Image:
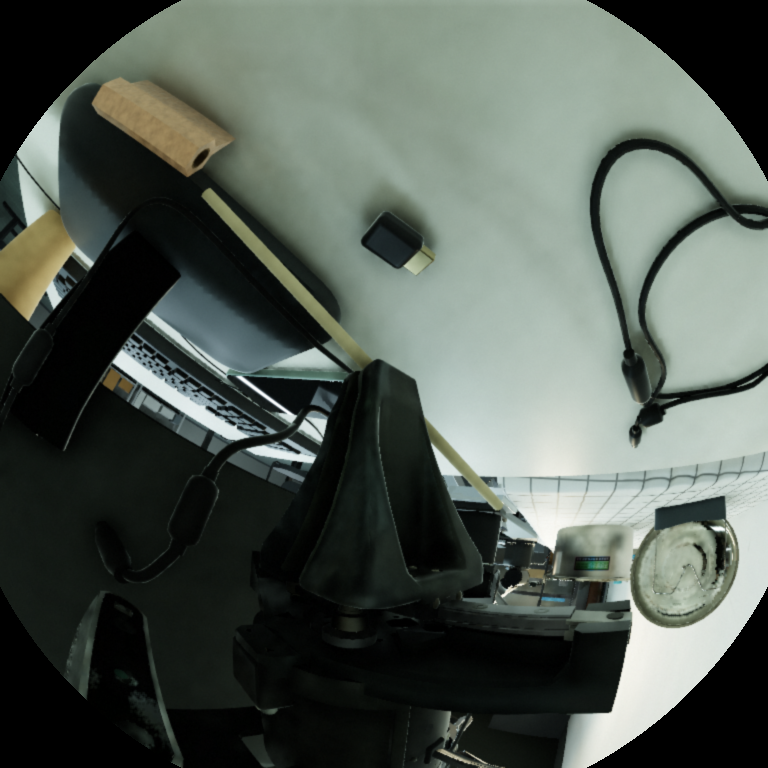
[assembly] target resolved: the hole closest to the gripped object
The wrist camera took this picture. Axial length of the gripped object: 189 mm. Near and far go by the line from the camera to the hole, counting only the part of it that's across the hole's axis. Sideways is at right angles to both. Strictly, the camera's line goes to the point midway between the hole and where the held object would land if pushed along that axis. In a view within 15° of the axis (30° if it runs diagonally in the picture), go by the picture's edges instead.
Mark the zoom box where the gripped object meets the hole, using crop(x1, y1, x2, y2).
crop(150, 130, 280, 260)
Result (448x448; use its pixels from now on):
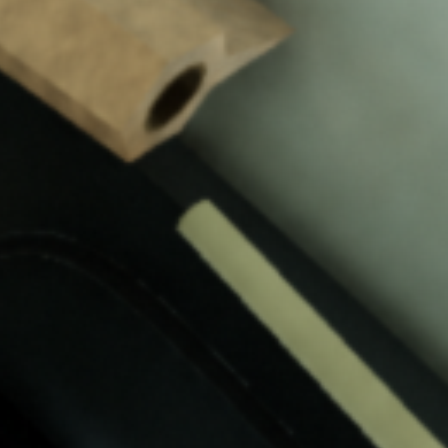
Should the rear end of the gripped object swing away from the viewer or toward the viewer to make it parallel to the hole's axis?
away
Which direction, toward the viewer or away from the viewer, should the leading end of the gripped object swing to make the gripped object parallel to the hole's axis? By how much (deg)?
12.7° toward
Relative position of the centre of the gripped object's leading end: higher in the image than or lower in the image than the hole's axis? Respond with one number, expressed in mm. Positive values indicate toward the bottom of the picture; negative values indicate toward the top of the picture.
8.4
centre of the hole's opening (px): (175, 97)
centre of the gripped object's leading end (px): (195, 216)
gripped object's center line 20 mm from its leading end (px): (307, 337)
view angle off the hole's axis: 67.3°
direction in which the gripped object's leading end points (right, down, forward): [-0.64, -0.69, -0.34]
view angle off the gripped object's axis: 60.2°
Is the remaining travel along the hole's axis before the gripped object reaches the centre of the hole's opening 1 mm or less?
no
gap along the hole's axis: 11.4 mm
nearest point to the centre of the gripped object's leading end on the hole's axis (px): (249, 153)
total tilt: 14.5°
